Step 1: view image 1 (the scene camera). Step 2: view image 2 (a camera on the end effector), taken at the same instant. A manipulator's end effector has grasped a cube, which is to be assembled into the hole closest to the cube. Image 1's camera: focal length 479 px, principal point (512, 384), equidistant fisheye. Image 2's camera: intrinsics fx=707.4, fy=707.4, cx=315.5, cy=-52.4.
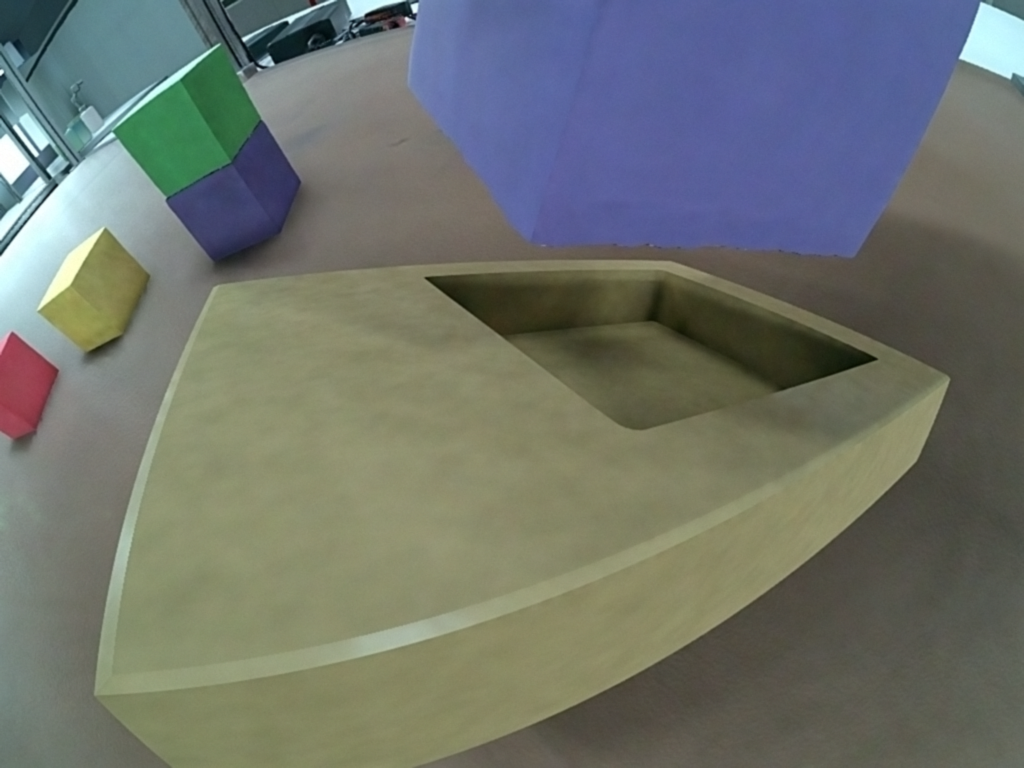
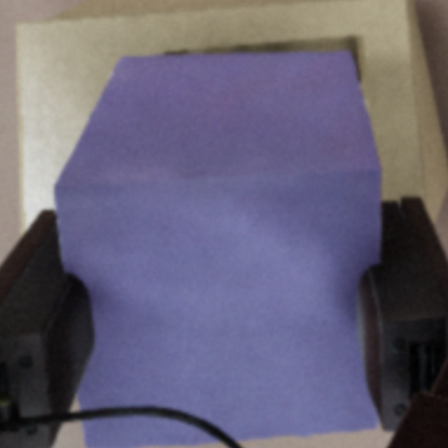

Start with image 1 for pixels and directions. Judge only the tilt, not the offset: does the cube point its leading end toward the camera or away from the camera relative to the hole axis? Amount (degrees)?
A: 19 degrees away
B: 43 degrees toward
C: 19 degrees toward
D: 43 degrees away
A
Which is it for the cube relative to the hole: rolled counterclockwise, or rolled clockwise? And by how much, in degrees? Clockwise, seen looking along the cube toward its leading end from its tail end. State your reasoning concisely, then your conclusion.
Across its leading end, its midline runs from (442, 138) to (747, 173)
Matched to the hole, that would run from (445, 142) to (742, 169)
So it's rolled about 3° clockwise
Answer: clockwise, 3 degrees
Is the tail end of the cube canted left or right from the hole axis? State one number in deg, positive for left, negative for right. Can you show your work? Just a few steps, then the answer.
Leading end at (627, 152)
20 mm back along its center line: (666, 35)
If it were straight, that would be at (637, 35)
The difference has a component of 29.7 px right
At about 6.62 px/mm, that's 29.7 / 6.62 = 4.5 mm
Its tail end leans asin(4.5 / 20) = 13° that way, so its leading end points left
Answer: -13
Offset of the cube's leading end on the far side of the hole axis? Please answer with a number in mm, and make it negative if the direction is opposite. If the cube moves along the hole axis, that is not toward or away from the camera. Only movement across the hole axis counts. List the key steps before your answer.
Leading end at (627, 152), hole at (654, 310)
Gap along the axis ≈ 26.4 mm
Pushed straight in, it lands at (609, 308)
Its miss has a component of 5.2 px toward the camera
Scale that way ≈ 1.47 px/mm
Offset = 5.2 / 1.47 = 3.5 mm
Answer: -3.5
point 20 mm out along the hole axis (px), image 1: (671, 197)
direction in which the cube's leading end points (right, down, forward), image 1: [-0.19, 0.67, 0.72]
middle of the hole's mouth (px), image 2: (268, 145)
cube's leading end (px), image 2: (240, 150)
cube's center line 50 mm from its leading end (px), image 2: (228, 282)
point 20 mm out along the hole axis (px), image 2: (270, 154)
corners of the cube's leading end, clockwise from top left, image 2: (119, 54), (351, 48), (349, 238), (134, 247)
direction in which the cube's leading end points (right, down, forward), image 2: [-0.06, -0.25, 0.97]
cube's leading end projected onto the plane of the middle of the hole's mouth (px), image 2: (241, 138)
